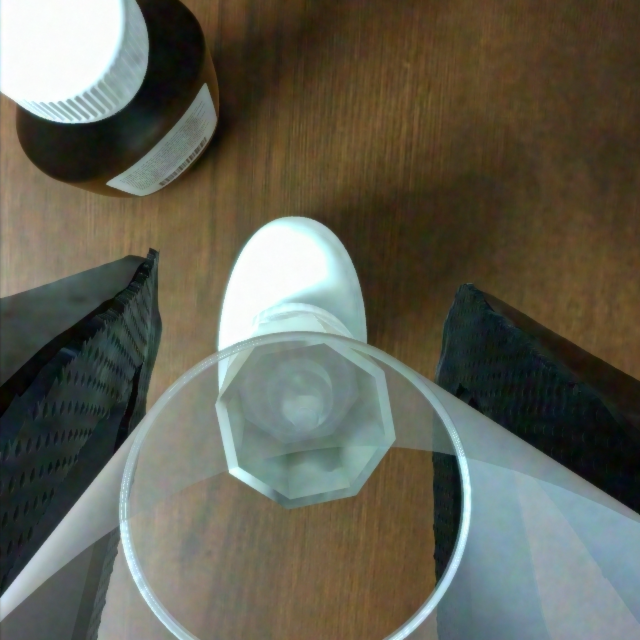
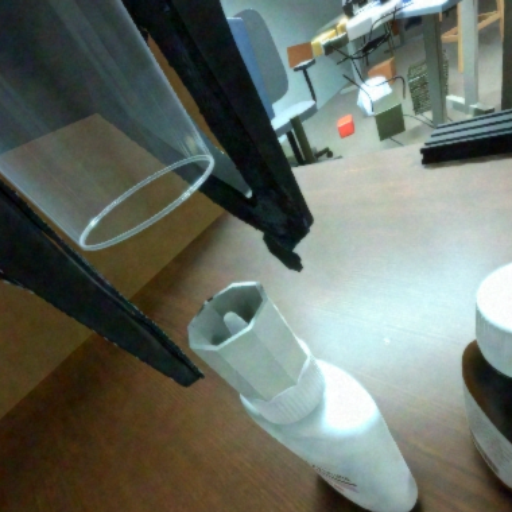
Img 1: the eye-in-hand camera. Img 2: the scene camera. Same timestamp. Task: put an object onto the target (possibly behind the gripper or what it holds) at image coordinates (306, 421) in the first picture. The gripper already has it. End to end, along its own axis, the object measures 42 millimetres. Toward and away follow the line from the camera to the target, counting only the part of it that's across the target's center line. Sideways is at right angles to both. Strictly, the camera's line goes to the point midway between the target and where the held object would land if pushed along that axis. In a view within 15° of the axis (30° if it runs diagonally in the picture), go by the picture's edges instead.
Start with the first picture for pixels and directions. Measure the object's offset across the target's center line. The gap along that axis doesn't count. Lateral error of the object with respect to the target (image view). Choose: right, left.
Left

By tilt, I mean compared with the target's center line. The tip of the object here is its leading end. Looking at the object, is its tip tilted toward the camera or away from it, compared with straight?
away

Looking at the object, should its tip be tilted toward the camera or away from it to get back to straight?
toward

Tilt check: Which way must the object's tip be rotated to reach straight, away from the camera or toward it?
The tip must be rotated 3° toward the camera.

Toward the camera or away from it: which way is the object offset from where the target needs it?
Toward

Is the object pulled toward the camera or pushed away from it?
pulled
